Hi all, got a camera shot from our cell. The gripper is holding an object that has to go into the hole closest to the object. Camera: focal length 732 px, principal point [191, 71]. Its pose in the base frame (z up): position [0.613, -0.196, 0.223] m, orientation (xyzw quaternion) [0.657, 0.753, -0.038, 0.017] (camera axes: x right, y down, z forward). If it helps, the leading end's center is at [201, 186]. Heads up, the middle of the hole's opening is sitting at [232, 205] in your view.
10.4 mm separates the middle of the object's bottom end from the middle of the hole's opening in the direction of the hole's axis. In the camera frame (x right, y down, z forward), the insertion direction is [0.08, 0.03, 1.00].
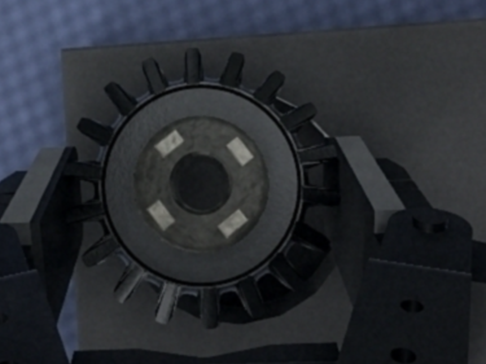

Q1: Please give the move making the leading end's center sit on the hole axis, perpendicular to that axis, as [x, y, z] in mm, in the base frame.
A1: [4.5, 7.0, 0.0]

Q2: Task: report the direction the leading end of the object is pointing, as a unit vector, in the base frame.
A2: [0.16, -0.03, -0.99]

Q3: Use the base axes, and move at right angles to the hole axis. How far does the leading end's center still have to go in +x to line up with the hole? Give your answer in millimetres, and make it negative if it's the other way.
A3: 4.5

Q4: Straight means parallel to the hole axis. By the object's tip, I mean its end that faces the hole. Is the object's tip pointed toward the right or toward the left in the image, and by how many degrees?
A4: Toward the left, 3°

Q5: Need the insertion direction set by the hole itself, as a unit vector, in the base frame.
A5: [0.00, 0.00, -1.00]

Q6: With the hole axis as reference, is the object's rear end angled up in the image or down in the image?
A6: Up

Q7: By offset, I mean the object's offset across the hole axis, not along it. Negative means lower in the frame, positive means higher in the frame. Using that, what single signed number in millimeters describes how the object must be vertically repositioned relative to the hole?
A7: -5.4 mm

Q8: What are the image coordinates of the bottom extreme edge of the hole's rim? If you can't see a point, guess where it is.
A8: [233, 324]

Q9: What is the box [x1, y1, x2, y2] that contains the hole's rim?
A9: [117, 87, 350, 324]

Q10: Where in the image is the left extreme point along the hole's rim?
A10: [116, 203]

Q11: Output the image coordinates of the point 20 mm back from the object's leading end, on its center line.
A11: [201, 183]

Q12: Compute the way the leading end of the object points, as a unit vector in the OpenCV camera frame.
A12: [0.02, 0.18, 0.98]

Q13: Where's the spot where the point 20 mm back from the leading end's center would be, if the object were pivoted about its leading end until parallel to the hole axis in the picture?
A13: [195, 199]

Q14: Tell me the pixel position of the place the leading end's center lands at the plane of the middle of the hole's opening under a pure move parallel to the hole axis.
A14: [204, 180]
